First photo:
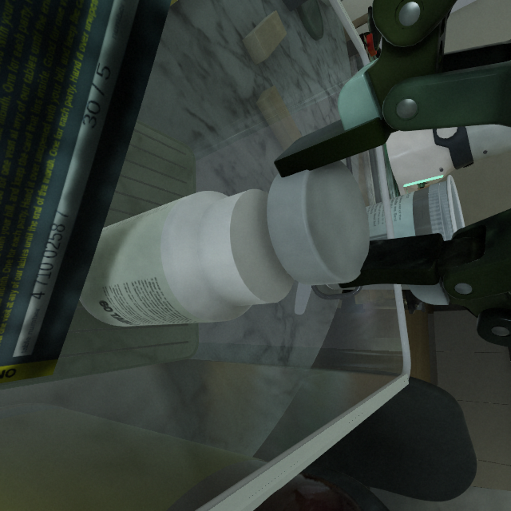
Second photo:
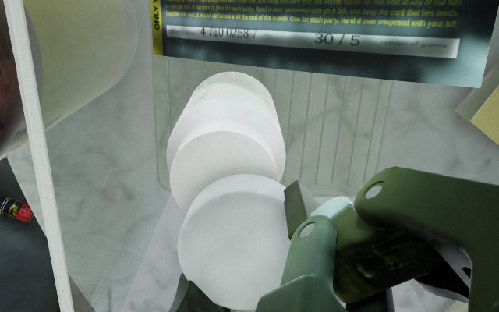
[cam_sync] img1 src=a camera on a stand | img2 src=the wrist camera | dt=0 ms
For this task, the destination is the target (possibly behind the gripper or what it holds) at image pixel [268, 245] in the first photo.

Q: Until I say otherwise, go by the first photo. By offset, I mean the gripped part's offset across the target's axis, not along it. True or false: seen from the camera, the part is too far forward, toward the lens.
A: False
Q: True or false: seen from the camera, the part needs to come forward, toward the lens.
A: True
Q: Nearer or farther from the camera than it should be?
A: farther
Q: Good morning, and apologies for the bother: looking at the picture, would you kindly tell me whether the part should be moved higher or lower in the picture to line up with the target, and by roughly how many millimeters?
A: Lower, by 4.1 mm
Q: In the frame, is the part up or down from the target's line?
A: It's up from the line in the frame.
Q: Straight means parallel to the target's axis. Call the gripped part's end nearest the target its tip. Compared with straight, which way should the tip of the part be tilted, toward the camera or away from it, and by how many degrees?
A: Toward the camera, 6.9°
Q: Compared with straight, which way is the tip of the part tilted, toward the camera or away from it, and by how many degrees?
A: Away from the camera, 6.9°
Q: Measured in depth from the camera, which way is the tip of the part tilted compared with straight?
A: Away from the camera
